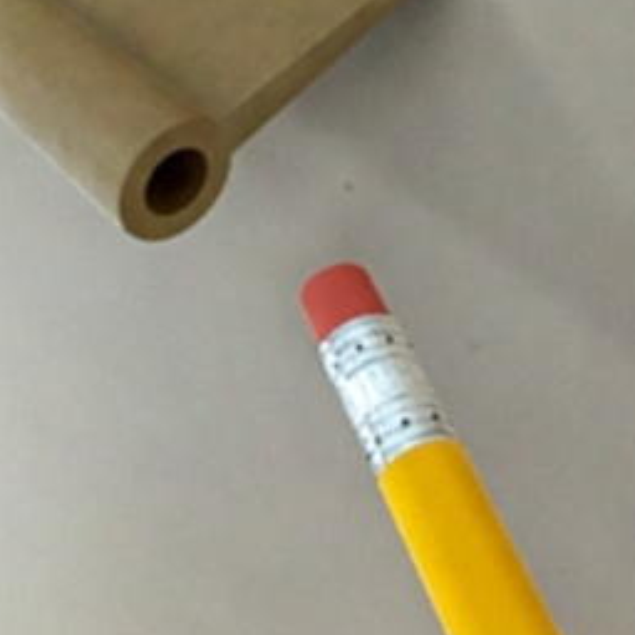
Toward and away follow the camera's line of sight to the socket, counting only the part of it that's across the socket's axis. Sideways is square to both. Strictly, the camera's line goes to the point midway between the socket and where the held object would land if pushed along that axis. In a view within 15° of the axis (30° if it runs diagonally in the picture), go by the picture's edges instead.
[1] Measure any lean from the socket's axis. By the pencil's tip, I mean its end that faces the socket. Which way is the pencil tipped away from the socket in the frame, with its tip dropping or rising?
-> rising
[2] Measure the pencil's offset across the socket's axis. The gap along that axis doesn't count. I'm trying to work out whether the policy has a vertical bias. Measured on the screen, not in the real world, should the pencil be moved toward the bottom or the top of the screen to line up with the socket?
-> Bottom
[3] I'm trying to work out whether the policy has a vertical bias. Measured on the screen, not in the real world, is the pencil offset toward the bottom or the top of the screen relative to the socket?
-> Top
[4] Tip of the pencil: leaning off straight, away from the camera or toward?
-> Away
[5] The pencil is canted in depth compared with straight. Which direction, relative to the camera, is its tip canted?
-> Away from the camera
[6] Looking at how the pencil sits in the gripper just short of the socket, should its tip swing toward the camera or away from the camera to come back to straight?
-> Its tip should swing 4° toward the camera.
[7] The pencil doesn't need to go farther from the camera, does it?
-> Yes, it does.
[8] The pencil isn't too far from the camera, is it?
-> No, it isn't.
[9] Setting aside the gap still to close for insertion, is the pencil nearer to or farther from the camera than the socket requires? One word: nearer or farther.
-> nearer
